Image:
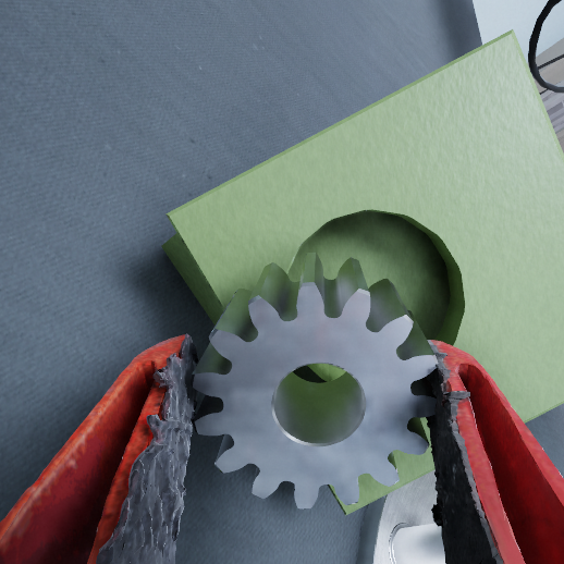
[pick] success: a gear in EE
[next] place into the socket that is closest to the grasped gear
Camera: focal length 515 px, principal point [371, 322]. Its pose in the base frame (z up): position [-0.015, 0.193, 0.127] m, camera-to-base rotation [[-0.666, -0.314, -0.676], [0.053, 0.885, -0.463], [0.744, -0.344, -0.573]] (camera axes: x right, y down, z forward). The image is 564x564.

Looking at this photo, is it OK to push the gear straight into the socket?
Not yet. Tilt the gear's tail end 7° up in the image, pivoting on its leading end. Shift the gear 13 mm right and 8 mm up in the image. Then guide it straight in.

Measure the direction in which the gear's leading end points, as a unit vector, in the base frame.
[-0.48, -0.72, -0.50]

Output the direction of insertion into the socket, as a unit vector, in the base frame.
[-0.55, -0.63, -0.55]
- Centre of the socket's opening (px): [373, 304]
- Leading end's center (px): [319, 349]
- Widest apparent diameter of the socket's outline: 185 px
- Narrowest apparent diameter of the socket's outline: 181 px
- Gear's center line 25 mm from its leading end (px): [319, 404]
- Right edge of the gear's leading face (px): [417, 347]
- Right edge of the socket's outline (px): [465, 303]
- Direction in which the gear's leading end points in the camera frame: [-0.09, -0.32, 0.94]

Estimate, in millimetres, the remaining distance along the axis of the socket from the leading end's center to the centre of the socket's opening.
Can't tell exactly when looking along the axis: about 5 to 19 mm. A look from the side would help.
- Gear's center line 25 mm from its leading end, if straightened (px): [317, 387]
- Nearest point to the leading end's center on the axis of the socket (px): [378, 313]
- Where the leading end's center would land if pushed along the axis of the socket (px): [320, 337]
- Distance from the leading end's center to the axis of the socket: 15 mm
